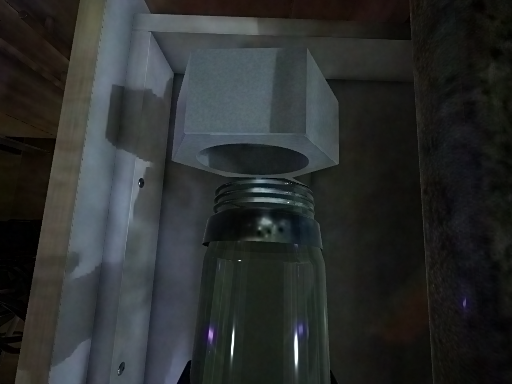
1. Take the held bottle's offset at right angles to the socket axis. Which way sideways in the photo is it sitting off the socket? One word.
right

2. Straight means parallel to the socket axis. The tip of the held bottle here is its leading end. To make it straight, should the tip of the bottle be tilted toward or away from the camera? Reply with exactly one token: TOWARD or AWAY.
TOWARD
